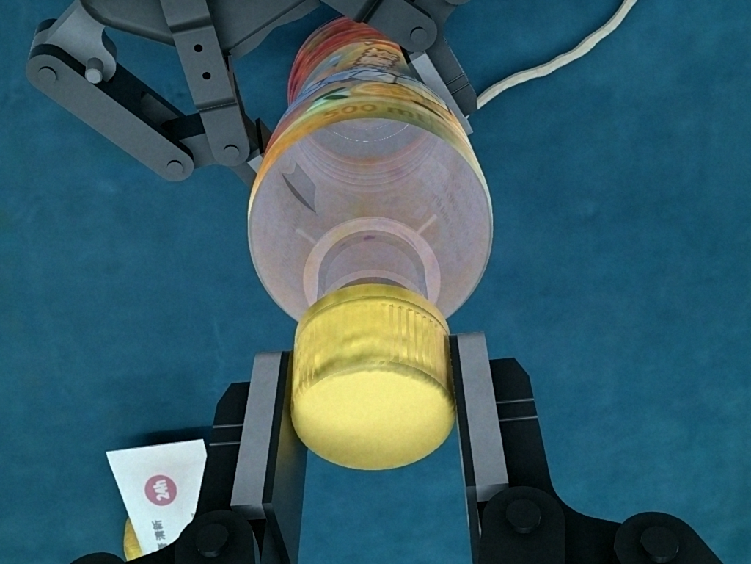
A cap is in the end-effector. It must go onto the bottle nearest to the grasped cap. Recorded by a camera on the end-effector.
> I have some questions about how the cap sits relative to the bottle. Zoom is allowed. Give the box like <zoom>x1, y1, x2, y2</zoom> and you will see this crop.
<zoom>230, 110, 560, 440</zoom>
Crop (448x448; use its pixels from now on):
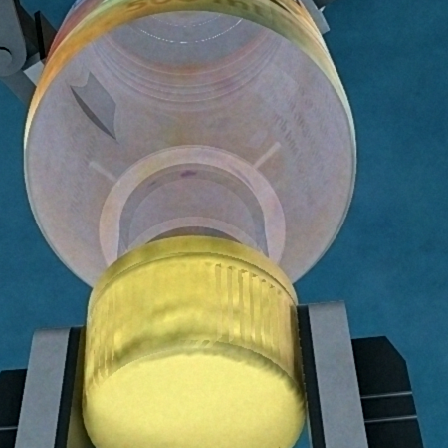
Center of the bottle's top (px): x=193, y=288
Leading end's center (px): x=193, y=316
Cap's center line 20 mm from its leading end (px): x=194, y=422
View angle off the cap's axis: 44°
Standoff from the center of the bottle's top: 16.7 mm
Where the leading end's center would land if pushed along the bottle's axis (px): x=193, y=263
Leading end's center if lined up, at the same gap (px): x=193, y=343
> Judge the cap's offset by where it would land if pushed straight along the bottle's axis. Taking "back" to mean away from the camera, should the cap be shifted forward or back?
back
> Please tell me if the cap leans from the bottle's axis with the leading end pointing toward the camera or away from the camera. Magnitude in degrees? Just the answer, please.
Toward, 14°
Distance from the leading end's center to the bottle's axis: 4.5 mm
